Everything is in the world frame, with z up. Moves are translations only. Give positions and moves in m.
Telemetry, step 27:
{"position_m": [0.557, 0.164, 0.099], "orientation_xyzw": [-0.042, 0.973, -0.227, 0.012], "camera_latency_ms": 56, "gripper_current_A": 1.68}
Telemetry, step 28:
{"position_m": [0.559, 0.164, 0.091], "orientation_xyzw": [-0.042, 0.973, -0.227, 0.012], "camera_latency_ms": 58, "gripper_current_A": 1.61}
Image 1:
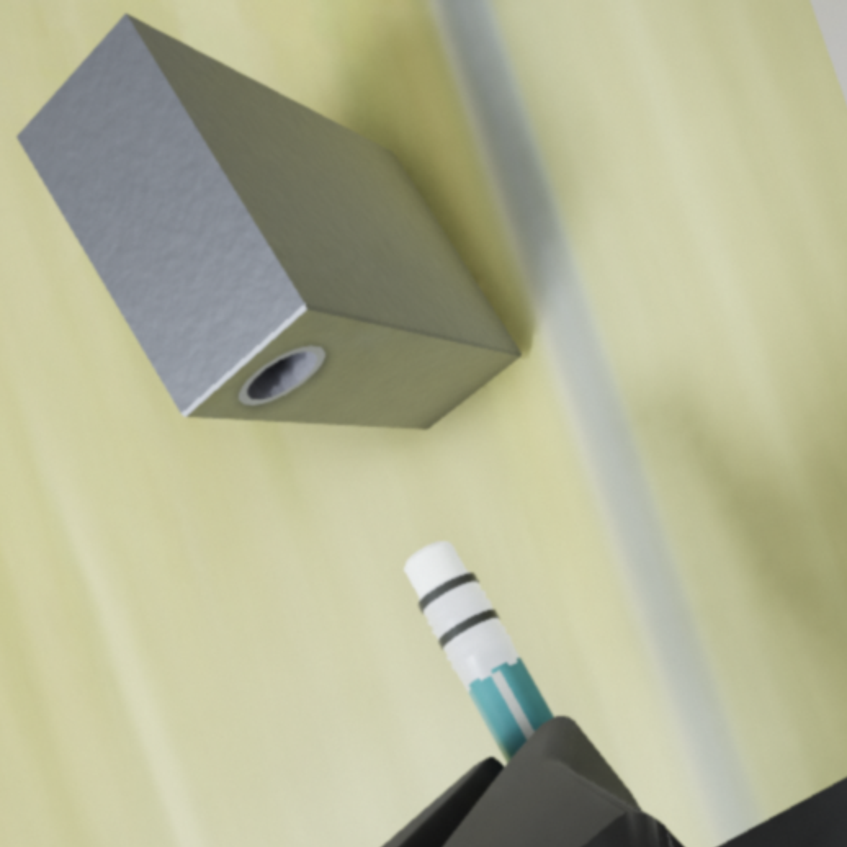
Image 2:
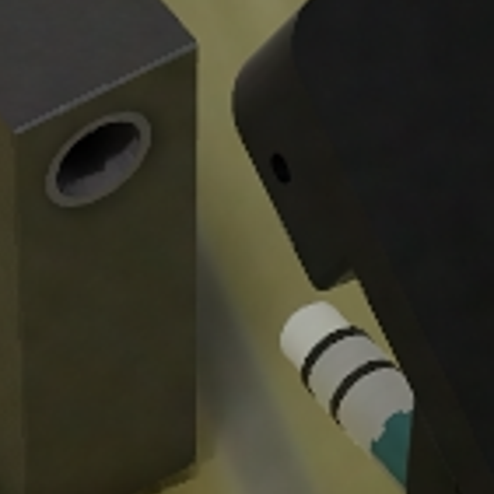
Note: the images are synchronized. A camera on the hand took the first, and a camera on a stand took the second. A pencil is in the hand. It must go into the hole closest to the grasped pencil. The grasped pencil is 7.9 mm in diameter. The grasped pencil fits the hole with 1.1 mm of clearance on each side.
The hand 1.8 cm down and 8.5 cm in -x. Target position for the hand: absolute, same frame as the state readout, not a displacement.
[0.474, 0.164, 0.073]
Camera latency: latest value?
58 ms
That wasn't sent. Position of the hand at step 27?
[0.557, 0.164, 0.099]
